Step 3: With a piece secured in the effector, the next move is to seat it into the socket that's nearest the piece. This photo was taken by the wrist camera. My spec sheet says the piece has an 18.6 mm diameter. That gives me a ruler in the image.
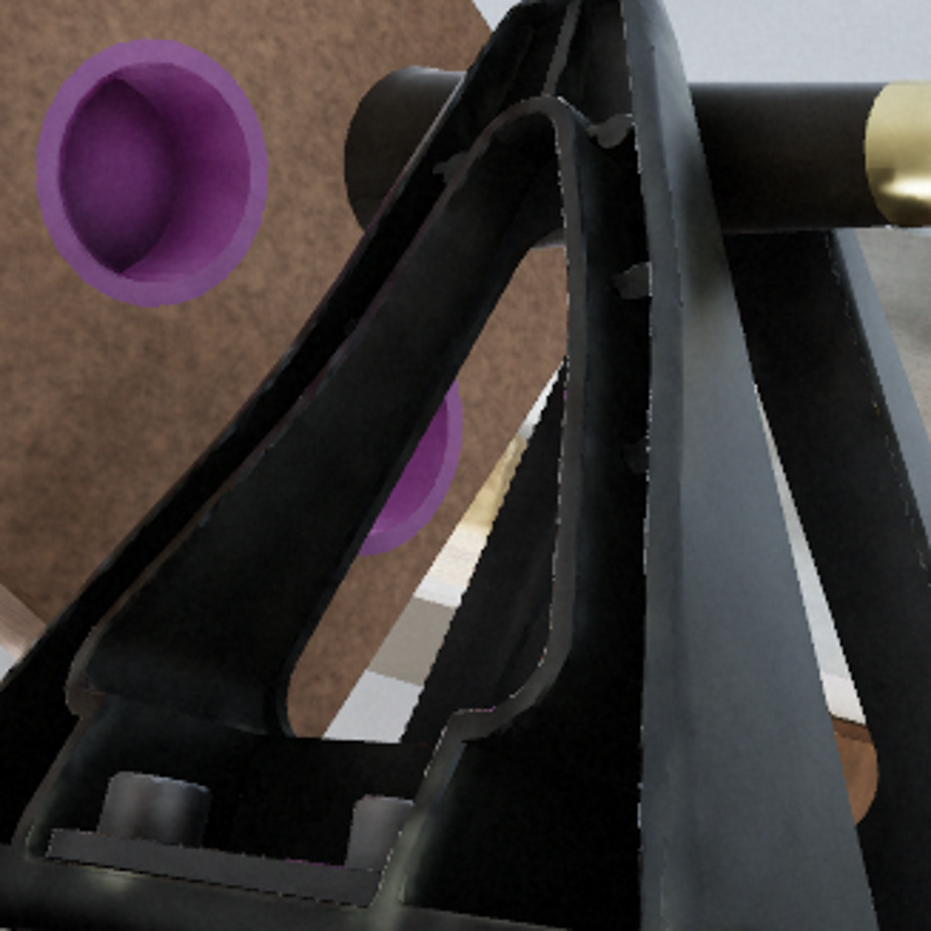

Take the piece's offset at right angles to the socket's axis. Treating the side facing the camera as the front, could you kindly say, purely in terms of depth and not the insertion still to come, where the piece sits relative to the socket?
Behind it

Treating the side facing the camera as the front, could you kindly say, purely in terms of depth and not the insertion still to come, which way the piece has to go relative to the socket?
Toward the front
